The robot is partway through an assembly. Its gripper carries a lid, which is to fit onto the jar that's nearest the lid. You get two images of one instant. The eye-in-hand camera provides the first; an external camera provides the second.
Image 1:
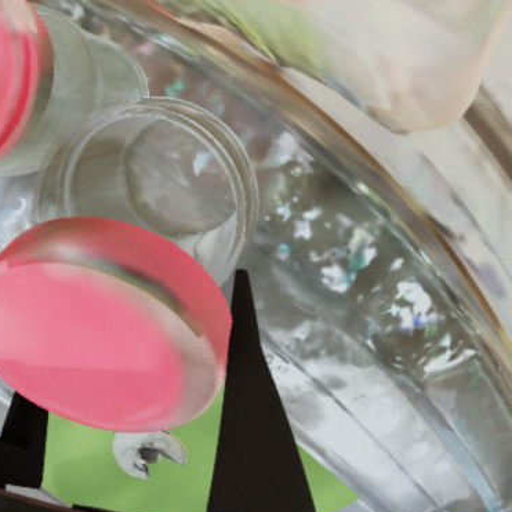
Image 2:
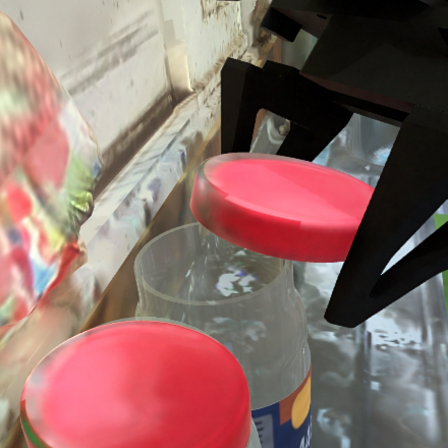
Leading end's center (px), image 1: (105, 322)
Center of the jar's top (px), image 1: (130, 217)
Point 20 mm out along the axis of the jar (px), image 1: (109, 235)
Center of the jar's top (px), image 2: (209, 257)
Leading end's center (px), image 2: (276, 218)
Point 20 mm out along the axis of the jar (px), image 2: (204, 216)
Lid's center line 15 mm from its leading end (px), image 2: (286, 183)
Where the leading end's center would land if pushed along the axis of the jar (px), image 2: (277, 246)
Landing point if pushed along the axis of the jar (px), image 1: (118, 303)
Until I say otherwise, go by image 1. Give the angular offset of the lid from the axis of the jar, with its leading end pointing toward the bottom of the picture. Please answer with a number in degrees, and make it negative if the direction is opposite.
-17
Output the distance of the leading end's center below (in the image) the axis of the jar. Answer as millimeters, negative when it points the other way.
27.7
